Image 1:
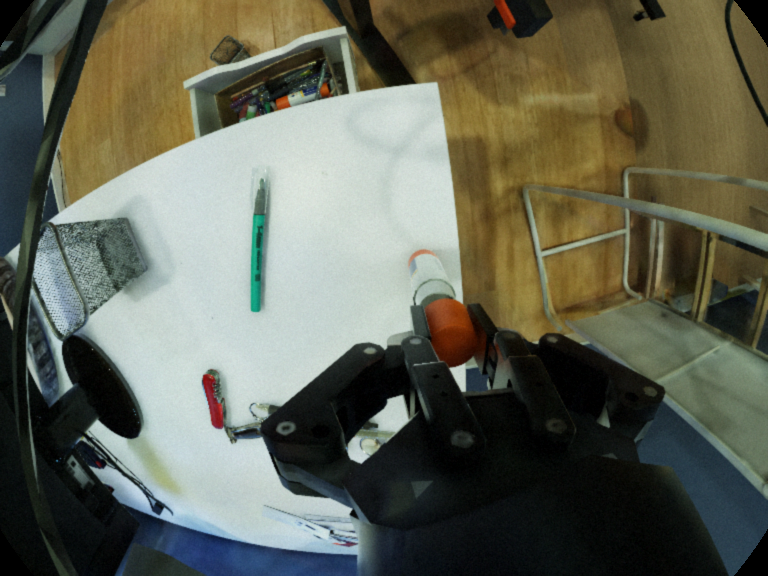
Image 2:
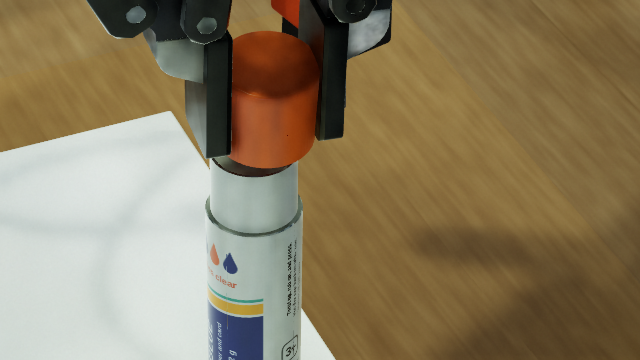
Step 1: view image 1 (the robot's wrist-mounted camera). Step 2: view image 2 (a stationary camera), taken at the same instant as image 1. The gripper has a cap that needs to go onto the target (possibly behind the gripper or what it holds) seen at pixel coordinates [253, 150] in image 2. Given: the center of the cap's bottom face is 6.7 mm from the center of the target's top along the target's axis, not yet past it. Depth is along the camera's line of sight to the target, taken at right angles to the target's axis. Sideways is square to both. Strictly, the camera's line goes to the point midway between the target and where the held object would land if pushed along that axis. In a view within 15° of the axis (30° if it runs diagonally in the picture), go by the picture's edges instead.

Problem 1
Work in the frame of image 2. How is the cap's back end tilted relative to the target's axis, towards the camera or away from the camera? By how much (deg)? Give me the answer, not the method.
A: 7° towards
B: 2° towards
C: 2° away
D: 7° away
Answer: A
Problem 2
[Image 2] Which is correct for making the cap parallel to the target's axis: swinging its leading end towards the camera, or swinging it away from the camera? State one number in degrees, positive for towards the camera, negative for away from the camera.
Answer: 7
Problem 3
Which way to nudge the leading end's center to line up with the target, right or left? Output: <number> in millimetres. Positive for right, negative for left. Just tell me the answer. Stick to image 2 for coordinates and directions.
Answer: -2.7
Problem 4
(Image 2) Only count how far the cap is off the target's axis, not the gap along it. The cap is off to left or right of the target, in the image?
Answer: Right
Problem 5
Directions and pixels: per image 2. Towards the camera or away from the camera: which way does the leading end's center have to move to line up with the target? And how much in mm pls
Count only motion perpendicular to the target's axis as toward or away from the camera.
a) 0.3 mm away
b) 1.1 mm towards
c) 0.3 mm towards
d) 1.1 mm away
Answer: d
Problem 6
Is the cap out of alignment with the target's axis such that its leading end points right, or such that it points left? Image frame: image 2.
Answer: Left
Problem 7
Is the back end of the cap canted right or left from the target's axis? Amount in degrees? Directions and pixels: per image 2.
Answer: 3° right
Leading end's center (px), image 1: (444, 319)
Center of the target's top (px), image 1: (438, 311)
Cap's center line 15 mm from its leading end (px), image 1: (448, 336)
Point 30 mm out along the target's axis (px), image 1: (446, 337)
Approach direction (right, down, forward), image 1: [0.03, -0.35, 0.94]
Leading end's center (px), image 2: (263, 132)
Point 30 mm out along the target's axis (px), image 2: (253, 58)
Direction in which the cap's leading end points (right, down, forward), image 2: [-0.07, 0.70, 0.71]
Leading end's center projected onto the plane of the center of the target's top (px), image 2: (263, 152)
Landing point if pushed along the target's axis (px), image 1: (442, 314)
